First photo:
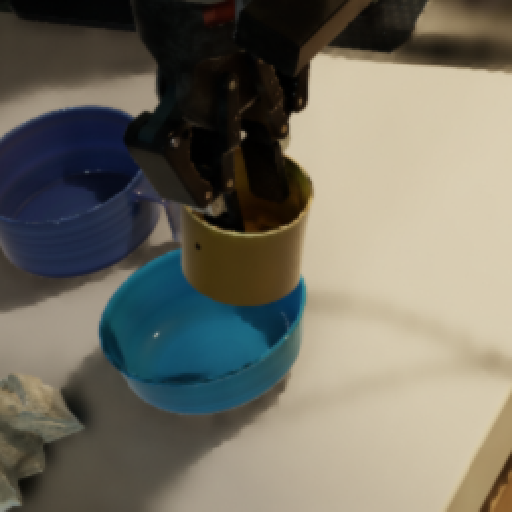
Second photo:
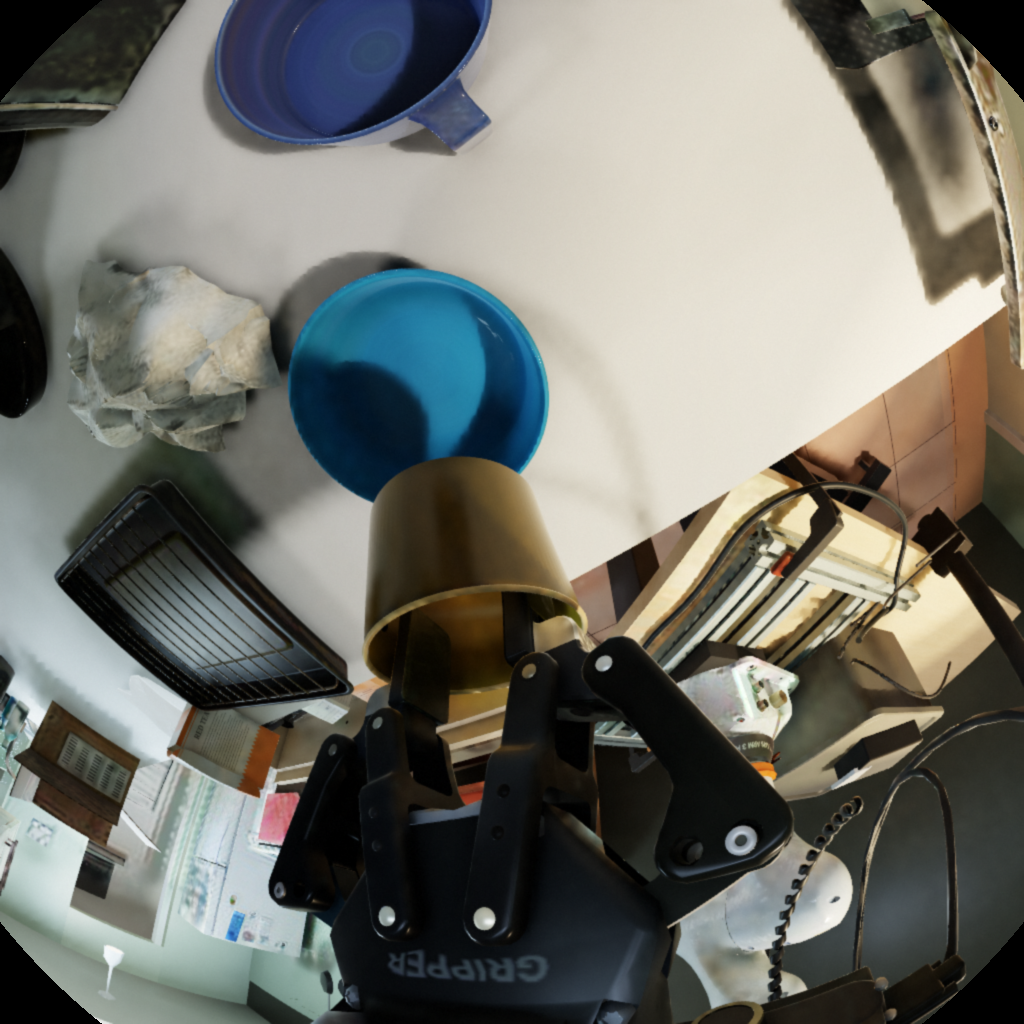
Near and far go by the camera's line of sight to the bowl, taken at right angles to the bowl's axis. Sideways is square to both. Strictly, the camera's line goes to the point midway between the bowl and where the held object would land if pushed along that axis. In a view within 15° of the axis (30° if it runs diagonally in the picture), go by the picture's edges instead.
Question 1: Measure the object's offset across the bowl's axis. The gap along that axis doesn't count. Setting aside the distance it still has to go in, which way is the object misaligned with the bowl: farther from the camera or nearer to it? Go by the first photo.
Nearer

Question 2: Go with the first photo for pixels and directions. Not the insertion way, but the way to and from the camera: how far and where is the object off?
24.3 mm too close to the camera

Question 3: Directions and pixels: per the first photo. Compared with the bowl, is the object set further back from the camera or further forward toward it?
Further forward

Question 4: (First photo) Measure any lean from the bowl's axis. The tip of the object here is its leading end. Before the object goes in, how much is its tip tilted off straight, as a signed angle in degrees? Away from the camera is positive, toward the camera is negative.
+7°

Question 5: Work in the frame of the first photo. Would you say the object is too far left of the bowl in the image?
No

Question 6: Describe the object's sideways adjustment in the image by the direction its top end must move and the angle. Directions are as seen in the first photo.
Left, 14°

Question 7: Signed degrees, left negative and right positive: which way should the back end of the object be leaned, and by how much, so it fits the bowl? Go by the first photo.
-14°

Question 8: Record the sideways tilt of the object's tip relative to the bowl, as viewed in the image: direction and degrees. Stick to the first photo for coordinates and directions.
Left, 14°
